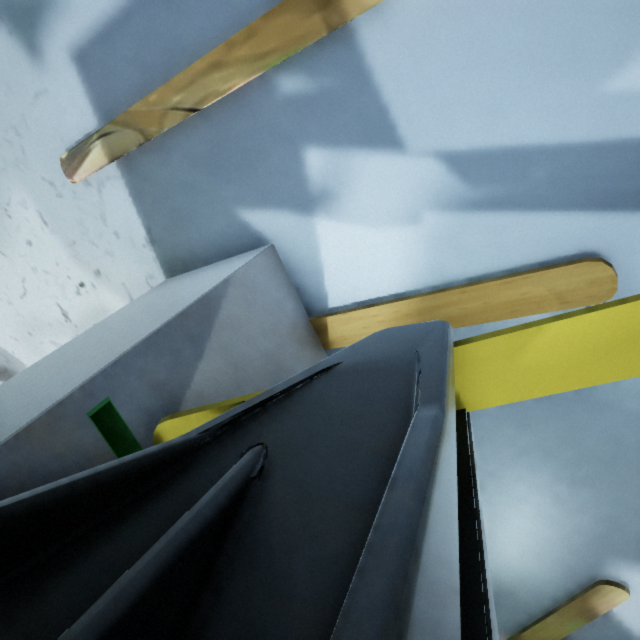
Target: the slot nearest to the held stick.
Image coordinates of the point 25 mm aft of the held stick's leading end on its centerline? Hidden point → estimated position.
[283, 419]

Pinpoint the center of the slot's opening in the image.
[122, 441]

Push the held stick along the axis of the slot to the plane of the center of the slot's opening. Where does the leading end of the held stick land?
[146, 448]

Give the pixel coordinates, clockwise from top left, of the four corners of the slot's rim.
[89, 416], [109, 400], [151, 463], [134, 481]

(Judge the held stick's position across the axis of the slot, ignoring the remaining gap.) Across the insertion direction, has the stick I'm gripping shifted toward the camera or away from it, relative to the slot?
It has shifted away from the camera.

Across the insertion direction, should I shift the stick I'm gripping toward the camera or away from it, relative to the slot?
I should shift it toward the camera.

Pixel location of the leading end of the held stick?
[158, 448]

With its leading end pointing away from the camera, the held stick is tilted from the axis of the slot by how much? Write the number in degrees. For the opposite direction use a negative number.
-22

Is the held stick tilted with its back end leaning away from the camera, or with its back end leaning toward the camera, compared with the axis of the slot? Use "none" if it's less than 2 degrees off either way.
away

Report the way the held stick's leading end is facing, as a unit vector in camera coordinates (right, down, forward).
[-0.95, 0.26, 0.20]

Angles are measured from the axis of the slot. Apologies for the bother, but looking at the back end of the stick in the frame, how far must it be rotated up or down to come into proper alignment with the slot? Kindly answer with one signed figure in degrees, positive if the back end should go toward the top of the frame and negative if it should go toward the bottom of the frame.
-9°

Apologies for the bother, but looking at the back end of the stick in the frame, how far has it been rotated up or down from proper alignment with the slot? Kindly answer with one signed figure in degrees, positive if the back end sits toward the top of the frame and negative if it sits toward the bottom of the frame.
+9°

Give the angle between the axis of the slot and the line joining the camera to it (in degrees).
33

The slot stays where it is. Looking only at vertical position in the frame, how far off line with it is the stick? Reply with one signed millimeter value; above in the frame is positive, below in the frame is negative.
-2 mm

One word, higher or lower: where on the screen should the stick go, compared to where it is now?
higher

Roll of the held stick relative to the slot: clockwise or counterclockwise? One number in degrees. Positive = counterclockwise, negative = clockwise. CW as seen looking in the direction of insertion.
3

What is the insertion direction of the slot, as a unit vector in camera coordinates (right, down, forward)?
[-0.81, 0.17, 0.57]

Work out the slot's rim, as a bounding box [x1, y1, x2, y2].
[89, 400, 151, 481]
